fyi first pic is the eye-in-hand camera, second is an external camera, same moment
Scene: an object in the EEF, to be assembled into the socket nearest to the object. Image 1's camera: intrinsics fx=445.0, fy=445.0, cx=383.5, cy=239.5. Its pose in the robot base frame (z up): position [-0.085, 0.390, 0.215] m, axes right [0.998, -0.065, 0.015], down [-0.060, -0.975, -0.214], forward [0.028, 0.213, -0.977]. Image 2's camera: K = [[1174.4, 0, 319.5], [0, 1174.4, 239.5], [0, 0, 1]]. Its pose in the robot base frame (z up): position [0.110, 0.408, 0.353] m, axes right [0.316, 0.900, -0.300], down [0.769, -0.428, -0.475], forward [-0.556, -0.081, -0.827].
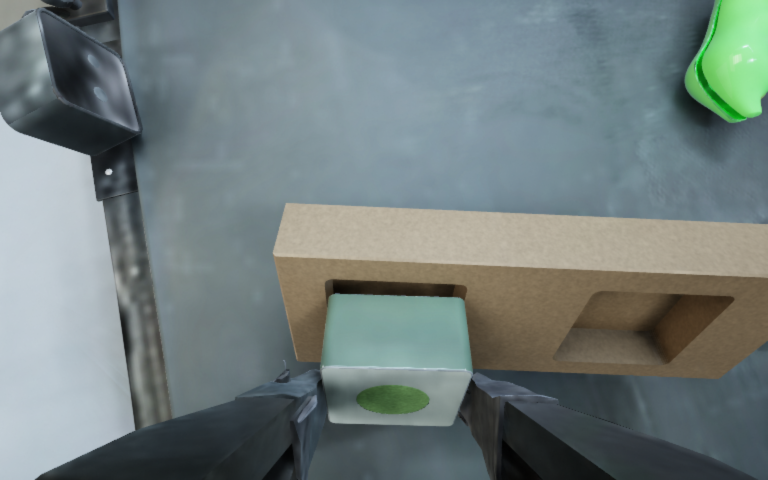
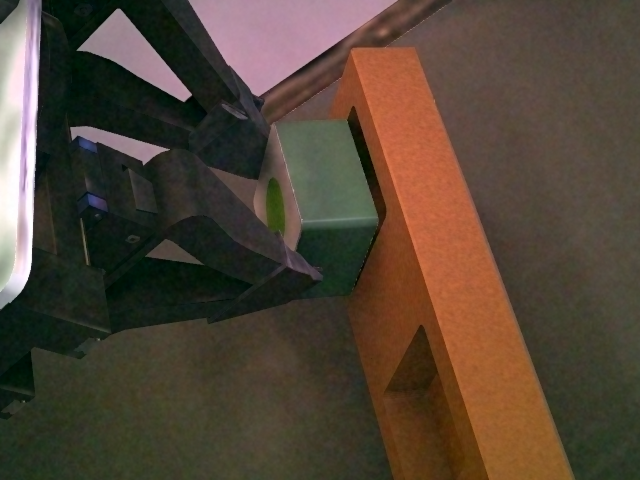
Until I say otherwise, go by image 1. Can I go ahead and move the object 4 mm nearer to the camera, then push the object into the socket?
Yes. It's already straight, so go ahead.
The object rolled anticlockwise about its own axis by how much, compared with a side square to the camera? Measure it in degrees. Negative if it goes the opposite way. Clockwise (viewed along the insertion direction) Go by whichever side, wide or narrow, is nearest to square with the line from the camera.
-2
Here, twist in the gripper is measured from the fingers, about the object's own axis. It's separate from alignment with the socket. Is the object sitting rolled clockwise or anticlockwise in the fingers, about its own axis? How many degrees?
1° clockwise
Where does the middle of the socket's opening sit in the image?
[392, 321]
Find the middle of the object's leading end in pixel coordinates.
[393, 330]
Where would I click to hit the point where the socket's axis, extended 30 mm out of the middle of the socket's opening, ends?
[391, 424]
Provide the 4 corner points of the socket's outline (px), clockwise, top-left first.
[324, 278], [468, 285], [448, 356], [331, 351]
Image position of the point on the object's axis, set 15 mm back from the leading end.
[393, 377]
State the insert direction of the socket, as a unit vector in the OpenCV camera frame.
[0.03, -0.73, 0.68]
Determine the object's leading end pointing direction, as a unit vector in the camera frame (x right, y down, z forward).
[0.02, -0.74, 0.67]
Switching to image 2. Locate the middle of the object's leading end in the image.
[348, 208]
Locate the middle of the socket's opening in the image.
[353, 198]
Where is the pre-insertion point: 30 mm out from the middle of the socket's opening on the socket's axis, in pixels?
[250, 203]
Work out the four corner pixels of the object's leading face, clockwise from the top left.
[346, 115], [380, 220], [350, 298], [320, 197]
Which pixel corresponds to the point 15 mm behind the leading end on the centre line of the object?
[297, 211]
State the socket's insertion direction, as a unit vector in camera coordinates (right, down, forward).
[0.95, -0.05, 0.30]
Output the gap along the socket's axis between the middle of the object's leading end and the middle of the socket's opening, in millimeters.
1
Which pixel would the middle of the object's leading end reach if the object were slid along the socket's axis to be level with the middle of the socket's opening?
[350, 208]
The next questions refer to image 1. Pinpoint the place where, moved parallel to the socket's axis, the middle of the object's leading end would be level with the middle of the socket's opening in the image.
[393, 328]
